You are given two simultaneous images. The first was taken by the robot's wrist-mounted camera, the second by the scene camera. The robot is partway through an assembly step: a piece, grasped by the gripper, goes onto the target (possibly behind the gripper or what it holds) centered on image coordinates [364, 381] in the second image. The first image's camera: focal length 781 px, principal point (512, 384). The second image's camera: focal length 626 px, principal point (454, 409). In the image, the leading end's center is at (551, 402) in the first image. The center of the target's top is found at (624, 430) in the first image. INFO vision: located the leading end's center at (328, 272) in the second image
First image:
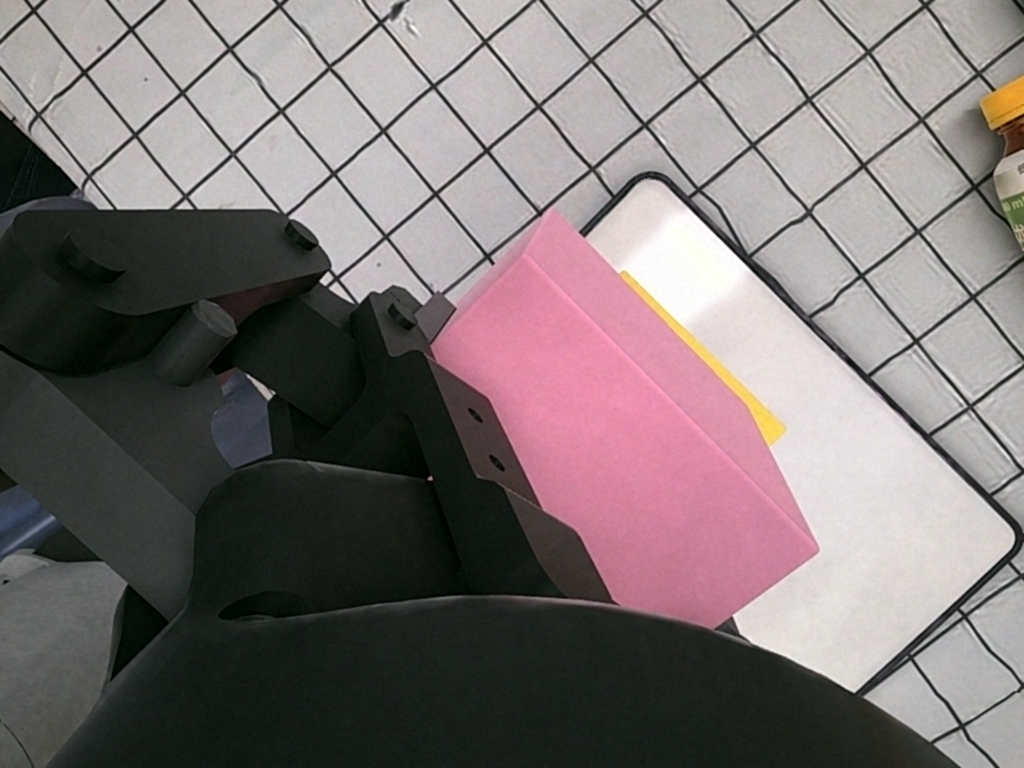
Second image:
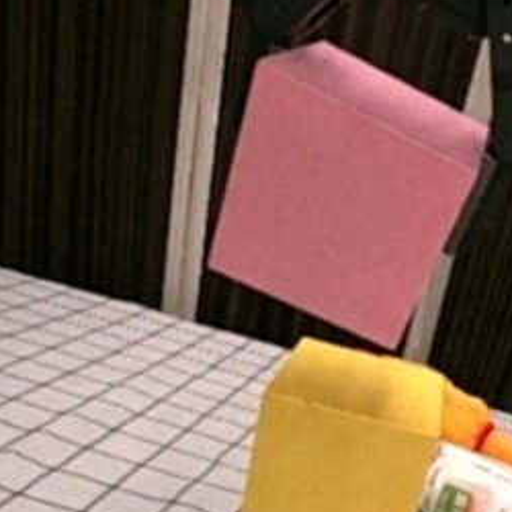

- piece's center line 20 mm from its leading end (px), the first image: (545, 432)
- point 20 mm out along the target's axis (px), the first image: (628, 438)
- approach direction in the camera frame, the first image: [0.08, -0.06, 1.00]
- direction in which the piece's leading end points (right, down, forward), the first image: [0.11, -0.32, 0.94]
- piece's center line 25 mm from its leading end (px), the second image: (349, 216)
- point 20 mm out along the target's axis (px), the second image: (375, 338)
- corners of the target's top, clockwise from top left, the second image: (303, 336), (444, 374), (440, 437), (260, 389)
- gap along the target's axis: 44 mm
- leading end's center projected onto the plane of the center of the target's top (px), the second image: (307, 371)
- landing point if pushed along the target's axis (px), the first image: (554, 390)
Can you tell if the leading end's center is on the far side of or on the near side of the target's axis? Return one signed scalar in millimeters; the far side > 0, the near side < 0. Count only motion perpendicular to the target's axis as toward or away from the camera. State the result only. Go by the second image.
-4
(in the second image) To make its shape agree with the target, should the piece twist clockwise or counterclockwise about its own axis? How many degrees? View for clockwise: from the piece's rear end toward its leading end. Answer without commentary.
1° counterclockwise
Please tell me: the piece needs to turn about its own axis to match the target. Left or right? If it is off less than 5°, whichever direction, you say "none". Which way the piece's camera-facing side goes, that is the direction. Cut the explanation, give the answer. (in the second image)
none
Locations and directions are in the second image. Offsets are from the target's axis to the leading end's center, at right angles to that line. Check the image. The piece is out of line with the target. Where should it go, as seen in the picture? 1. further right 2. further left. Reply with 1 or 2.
1
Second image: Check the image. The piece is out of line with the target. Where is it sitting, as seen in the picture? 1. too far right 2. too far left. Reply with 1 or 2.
2
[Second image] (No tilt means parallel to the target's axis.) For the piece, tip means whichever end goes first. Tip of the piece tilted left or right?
Left
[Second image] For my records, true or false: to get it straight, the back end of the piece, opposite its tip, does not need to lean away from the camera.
False
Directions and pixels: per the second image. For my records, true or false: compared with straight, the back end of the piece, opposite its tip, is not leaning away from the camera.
True
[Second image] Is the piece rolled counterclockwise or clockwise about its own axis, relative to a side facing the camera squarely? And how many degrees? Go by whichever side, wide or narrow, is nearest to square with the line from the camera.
6° clockwise
